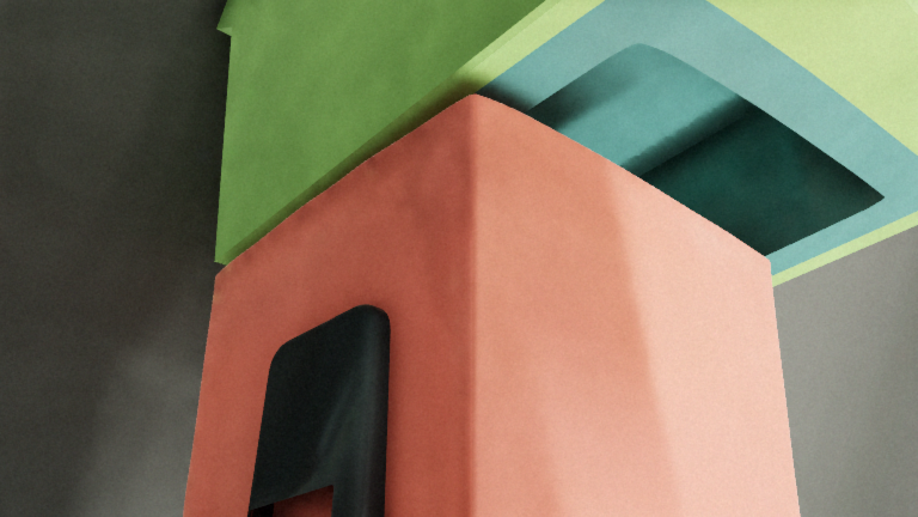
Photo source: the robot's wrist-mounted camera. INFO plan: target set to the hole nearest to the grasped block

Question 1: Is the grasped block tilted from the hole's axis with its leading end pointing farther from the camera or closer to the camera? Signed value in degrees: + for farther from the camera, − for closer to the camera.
2
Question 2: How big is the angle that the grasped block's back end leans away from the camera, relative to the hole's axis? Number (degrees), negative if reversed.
-2
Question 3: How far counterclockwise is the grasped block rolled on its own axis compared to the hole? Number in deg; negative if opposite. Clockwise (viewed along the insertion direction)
0
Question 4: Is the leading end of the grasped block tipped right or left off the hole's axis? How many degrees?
right, 4°
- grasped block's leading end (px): (483, 265)
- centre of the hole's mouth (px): (605, 226)
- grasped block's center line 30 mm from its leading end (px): (484, 448)
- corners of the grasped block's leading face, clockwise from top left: (207, 273), (486, 70), (772, 258), (482, 377)
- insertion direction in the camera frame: [-0.07, -0.87, 0.49]
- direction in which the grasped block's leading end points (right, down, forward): [0.01, -0.86, 0.51]
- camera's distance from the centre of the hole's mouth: 14.6 cm
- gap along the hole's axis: 5.6 mm
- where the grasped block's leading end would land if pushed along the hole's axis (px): (481, 236)
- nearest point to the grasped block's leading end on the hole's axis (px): (610, 255)
